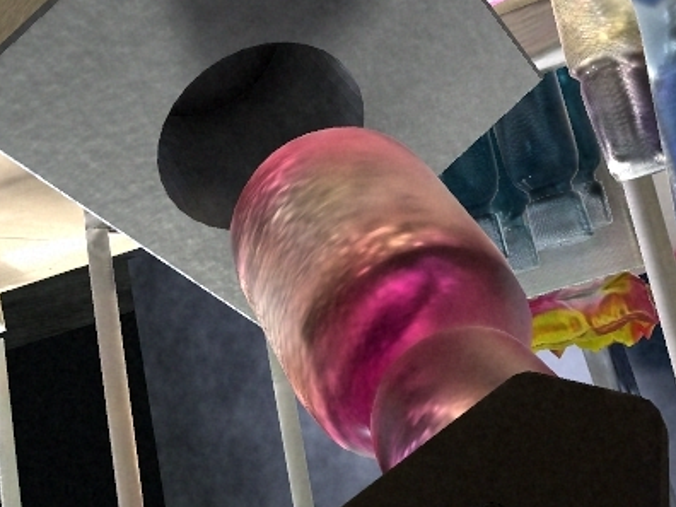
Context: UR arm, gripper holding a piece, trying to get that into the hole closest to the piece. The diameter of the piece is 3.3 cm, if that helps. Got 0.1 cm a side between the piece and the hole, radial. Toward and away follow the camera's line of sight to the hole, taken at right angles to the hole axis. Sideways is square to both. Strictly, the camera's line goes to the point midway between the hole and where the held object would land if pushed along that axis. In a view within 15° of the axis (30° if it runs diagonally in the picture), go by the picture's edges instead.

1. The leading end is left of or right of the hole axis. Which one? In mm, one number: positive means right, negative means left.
1.4
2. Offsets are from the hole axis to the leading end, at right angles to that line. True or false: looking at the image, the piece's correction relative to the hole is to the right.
False
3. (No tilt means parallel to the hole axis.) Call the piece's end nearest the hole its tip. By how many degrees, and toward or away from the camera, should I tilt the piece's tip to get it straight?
14 degrees, toward the camera.
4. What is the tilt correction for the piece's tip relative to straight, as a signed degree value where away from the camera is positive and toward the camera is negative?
-14°
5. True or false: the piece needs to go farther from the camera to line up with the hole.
False
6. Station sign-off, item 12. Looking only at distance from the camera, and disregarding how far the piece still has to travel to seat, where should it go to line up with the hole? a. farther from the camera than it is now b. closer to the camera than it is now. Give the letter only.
b
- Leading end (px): [329, 217]
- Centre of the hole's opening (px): [265, 140]
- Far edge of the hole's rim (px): [311, 206]
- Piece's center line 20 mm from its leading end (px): [370, 277]
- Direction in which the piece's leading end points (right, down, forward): [-0.33, -0.32, 0.89]
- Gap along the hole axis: 14.6 mm
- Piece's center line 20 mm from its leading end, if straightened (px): [386, 298]
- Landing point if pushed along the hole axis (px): [294, 167]
